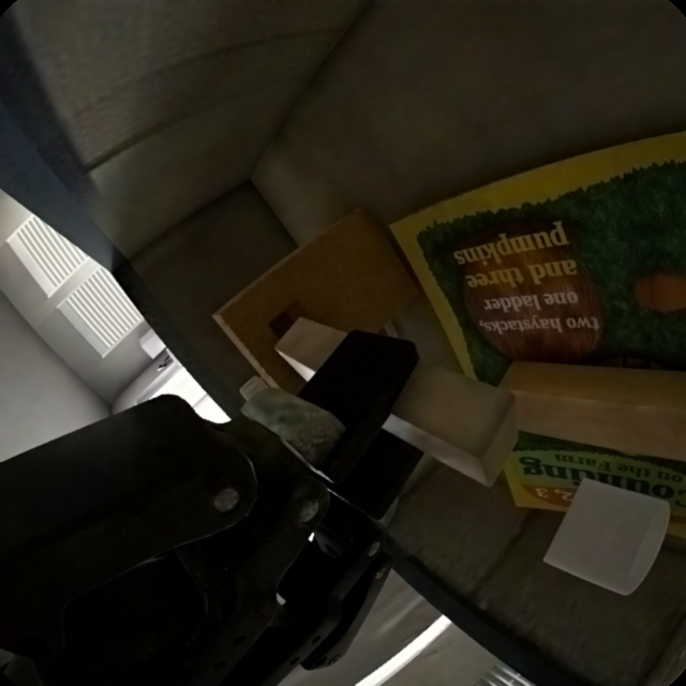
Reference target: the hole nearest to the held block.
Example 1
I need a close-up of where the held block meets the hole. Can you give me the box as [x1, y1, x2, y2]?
[250, 230, 550, 530]
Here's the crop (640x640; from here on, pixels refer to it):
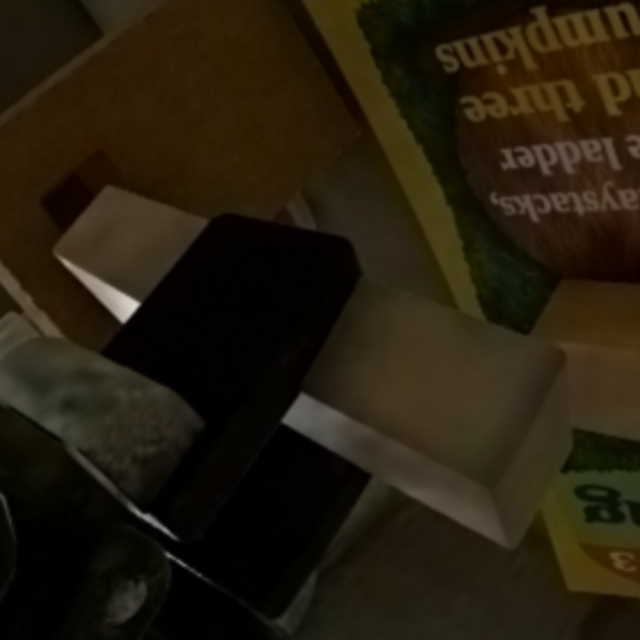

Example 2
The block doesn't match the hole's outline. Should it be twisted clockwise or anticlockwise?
clockwise

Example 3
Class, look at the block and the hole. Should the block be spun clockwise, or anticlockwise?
clockwise

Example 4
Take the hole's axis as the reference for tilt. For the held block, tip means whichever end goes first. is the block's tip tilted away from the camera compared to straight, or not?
no

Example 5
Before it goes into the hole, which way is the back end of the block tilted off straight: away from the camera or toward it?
The back end is tilted 16.5° away from the camera.

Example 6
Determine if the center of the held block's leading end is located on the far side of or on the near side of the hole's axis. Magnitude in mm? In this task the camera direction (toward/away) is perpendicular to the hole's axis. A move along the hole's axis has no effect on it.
Near side, 1 mm

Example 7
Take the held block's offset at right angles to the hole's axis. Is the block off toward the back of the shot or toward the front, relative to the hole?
Toward the front

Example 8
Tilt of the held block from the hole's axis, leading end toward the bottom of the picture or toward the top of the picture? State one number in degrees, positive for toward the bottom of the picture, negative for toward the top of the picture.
-7.8

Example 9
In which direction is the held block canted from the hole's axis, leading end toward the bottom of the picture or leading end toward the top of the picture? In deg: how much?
Up, 7.8°

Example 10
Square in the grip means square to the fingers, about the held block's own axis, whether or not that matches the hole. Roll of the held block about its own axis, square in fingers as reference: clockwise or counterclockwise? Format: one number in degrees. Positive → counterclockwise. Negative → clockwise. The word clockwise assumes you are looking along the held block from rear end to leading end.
6.3
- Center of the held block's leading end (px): (118, 260)
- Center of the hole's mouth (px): (110, 226)
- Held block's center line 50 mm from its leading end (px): (348, 372)
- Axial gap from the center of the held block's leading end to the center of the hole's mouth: 11 mm
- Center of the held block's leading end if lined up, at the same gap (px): (131, 229)
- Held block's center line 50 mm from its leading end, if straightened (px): (281, 305)
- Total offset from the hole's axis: 6 mm
